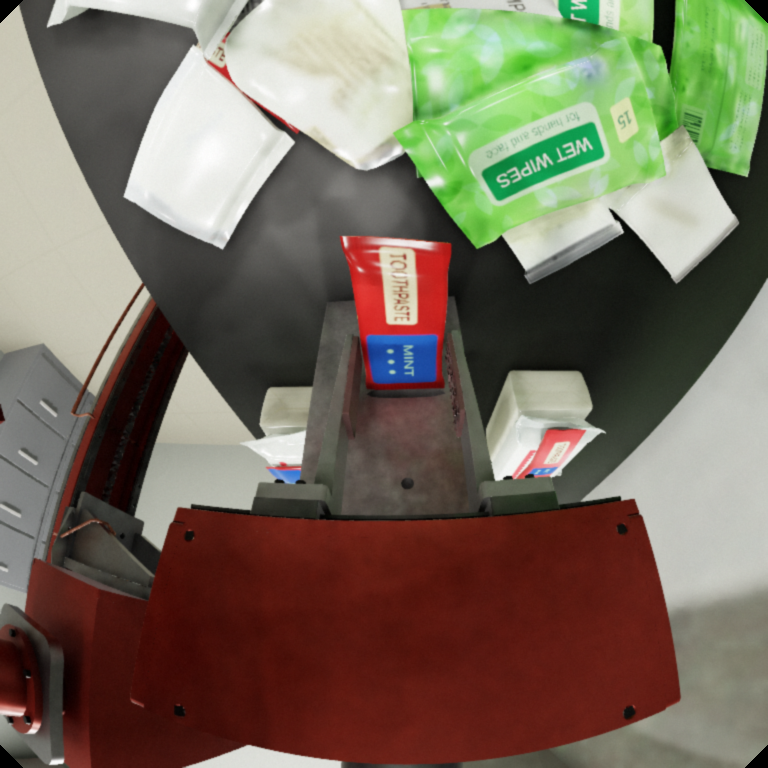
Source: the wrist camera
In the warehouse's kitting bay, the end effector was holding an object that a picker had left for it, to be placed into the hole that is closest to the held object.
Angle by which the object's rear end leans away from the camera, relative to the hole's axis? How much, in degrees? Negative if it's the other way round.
0.4
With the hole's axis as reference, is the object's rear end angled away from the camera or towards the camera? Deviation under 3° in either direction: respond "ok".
ok
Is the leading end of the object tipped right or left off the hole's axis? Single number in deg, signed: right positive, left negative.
0.6
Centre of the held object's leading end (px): (405, 388)
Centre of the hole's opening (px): (405, 393)
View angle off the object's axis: 35.6°
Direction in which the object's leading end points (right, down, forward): [0.09, 0.59, 0.80]
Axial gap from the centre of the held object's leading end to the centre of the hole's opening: 1.5 mm
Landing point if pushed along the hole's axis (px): (405, 390)
